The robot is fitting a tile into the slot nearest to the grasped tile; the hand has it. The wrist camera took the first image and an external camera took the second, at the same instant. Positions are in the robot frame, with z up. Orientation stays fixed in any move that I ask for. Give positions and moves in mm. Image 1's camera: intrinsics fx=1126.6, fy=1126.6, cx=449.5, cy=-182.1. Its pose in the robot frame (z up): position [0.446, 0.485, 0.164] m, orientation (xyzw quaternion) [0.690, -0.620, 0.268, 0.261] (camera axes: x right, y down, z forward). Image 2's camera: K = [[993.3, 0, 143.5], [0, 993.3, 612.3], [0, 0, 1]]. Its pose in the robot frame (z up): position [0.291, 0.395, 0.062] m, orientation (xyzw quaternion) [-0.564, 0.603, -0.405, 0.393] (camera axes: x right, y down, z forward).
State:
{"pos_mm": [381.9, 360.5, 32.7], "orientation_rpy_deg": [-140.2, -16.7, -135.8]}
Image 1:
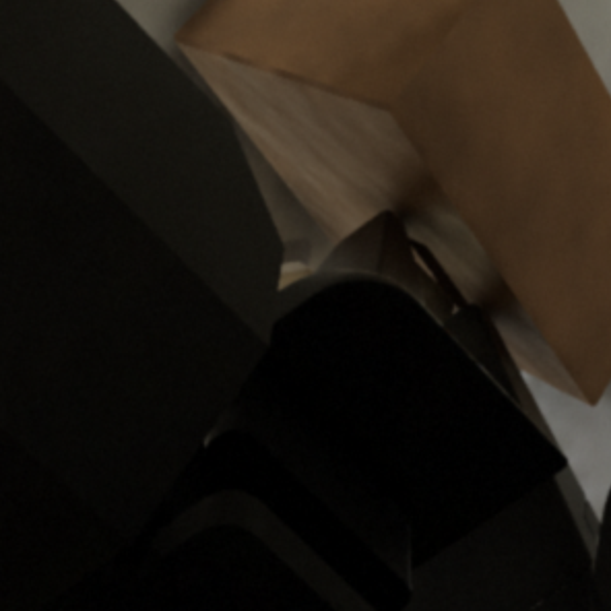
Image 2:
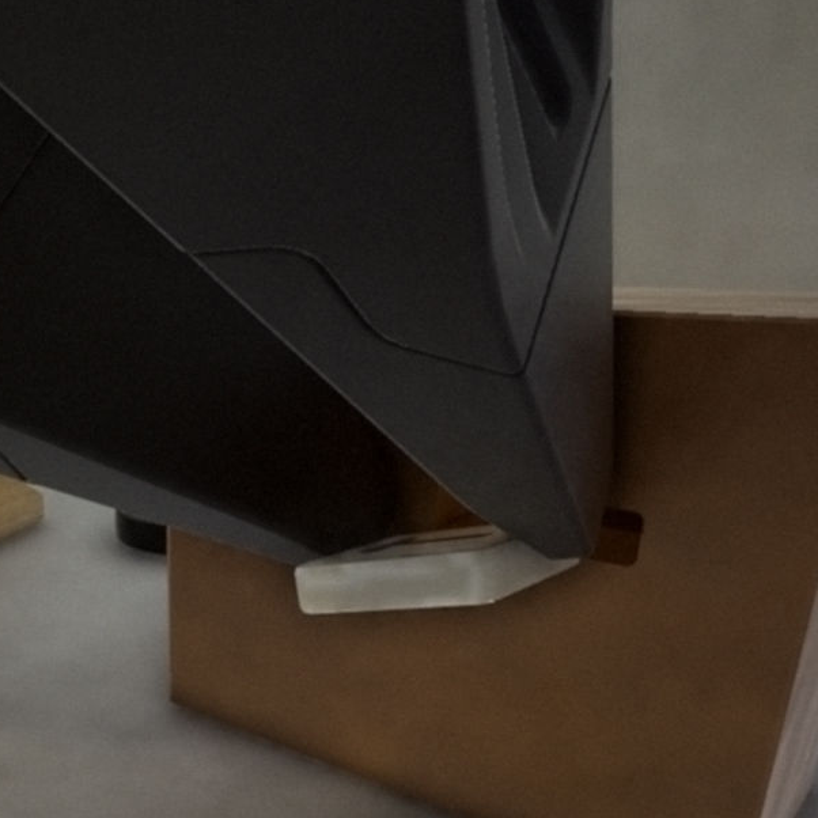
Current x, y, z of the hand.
[381.9, 360.5, 32.7]
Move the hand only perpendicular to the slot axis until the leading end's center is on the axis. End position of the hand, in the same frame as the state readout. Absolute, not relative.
[379.1, 357.8, 35.9]
